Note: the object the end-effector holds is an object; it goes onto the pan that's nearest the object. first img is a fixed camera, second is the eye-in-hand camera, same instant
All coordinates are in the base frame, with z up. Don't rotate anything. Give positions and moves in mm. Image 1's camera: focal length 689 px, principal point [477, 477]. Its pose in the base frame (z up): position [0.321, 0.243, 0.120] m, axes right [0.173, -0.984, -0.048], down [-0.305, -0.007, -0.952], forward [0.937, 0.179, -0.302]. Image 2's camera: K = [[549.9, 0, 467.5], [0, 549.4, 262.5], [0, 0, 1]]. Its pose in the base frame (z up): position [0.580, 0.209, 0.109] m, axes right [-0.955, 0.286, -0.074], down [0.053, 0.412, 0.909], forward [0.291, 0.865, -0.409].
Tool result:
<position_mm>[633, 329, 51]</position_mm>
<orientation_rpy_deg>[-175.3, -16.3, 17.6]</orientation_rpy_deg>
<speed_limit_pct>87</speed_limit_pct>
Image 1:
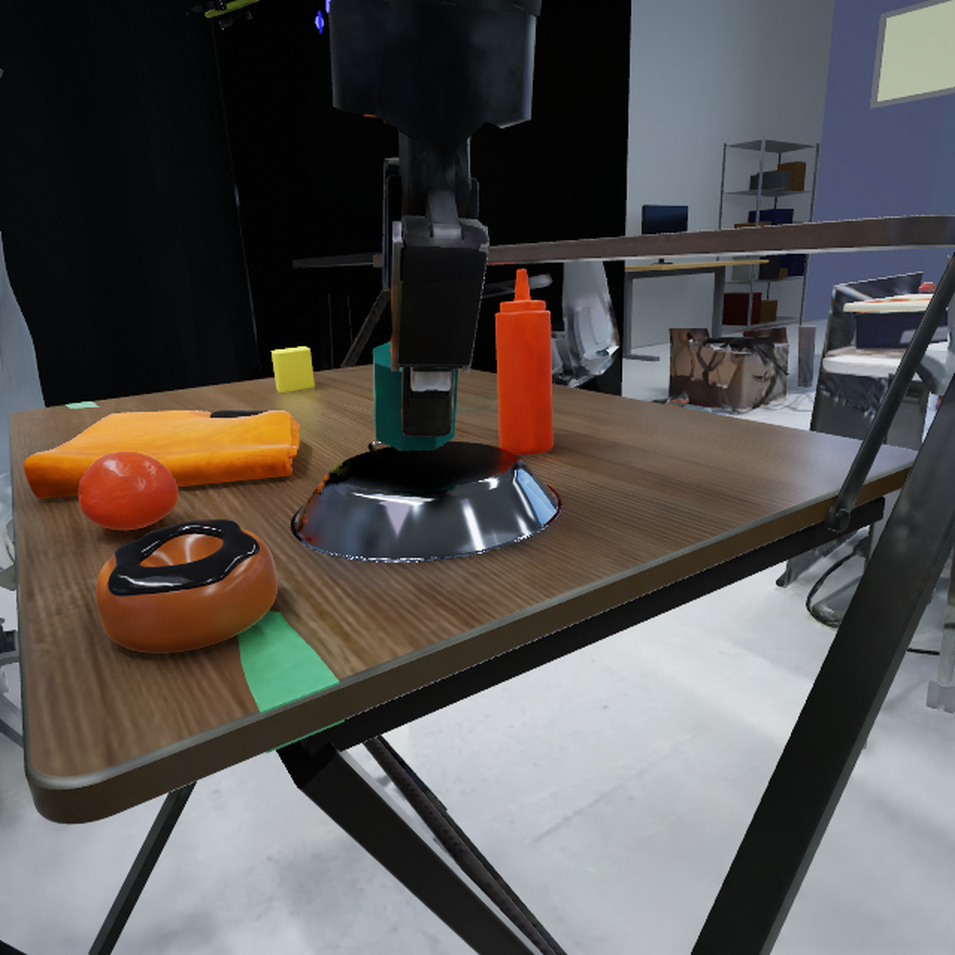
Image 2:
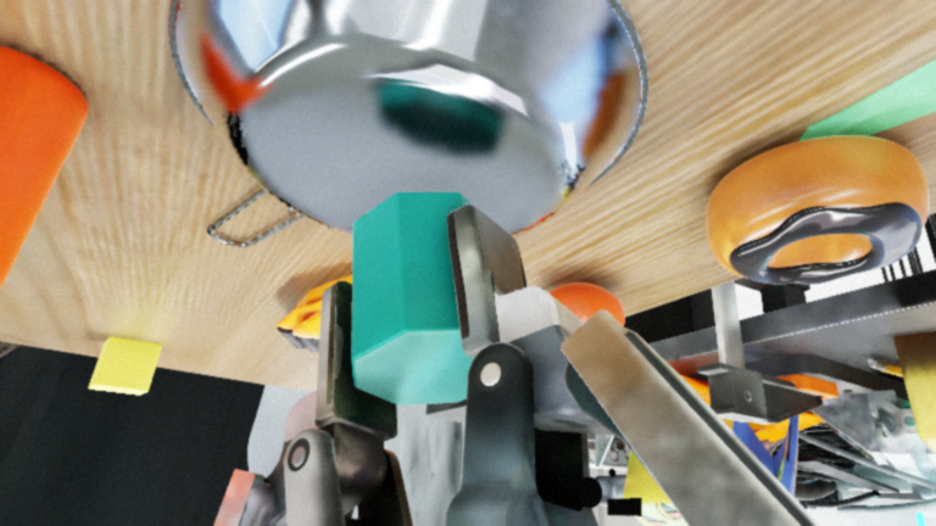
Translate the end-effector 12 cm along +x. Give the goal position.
[753, 329, 51]
